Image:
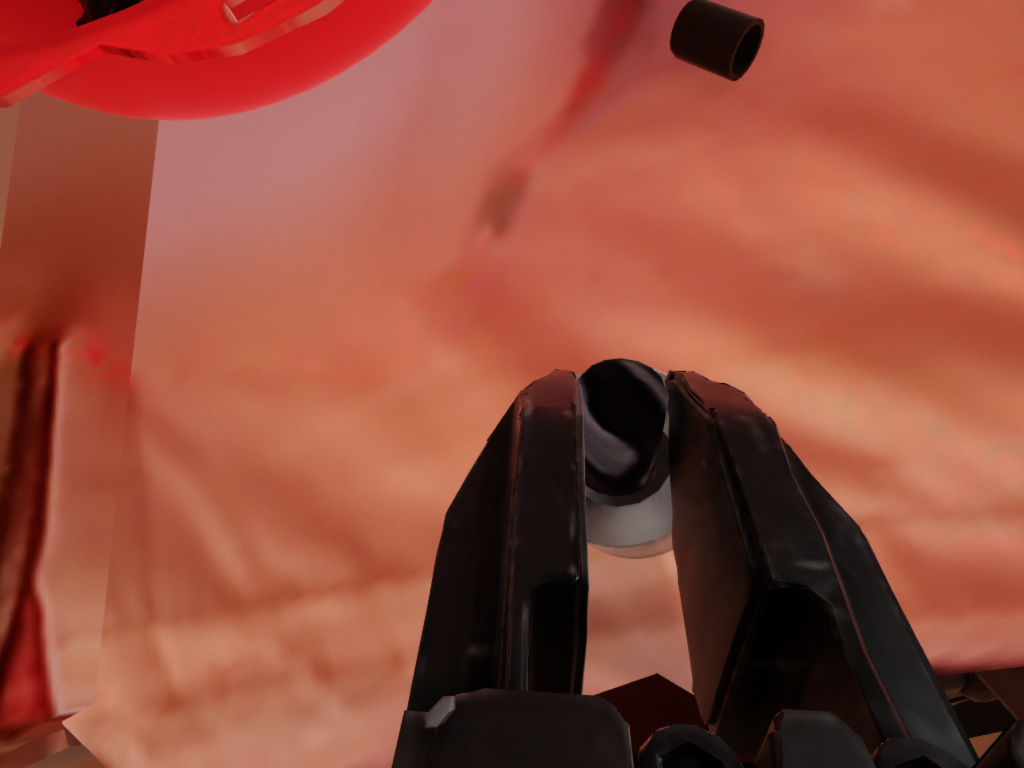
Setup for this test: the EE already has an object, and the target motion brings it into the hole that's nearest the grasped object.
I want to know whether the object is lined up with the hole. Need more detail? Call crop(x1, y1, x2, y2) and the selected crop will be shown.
crop(510, 330, 760, 580)
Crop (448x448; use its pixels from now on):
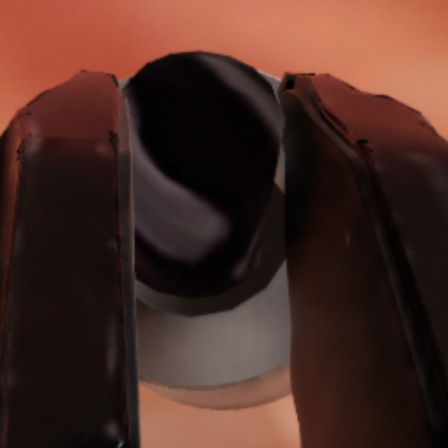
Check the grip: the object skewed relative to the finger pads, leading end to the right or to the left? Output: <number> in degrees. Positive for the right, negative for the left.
2
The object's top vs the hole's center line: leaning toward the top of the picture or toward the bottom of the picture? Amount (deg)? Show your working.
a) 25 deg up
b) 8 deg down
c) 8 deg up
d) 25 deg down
Leading end at (186, 236)
20 mm back along its center line: (202, 89)
If it were straight, that would be at (154, 182)
The difference has a component of 97.5 px toward the top of the picture
At about 11.34 px/mm, that's 97.5 / 11.34 = 8.6 mm
Its top leans asin(8.6 / 20) = 25° that way, so its leading end points toward the bottom of the picture
Answer: a
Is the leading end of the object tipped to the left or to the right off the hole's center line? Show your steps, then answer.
Leading end at (186, 236)
20 mm back along its center line: (202, 89)
If it were straight, that would be at (154, 182)
The difference has a component of 49.2 px to the right
At about 11.97 px/mm, that's 49.2 / 11.97 = 4.1 mm
Its top leans asin(4.1 / 20) = 12° that way, so its leading end points to the left
Answer: left
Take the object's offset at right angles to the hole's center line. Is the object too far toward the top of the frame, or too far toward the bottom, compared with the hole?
Too far toward the bottom
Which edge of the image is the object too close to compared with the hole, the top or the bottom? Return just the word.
bottom
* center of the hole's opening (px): (192, 216)
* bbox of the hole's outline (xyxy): [93, 120, 296, 317]
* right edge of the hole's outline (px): (295, 209)
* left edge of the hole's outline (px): (93, 222)
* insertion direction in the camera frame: [0.28, 0.33, 0.90]
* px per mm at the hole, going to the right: 9.7
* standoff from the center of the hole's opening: 5.5 mm
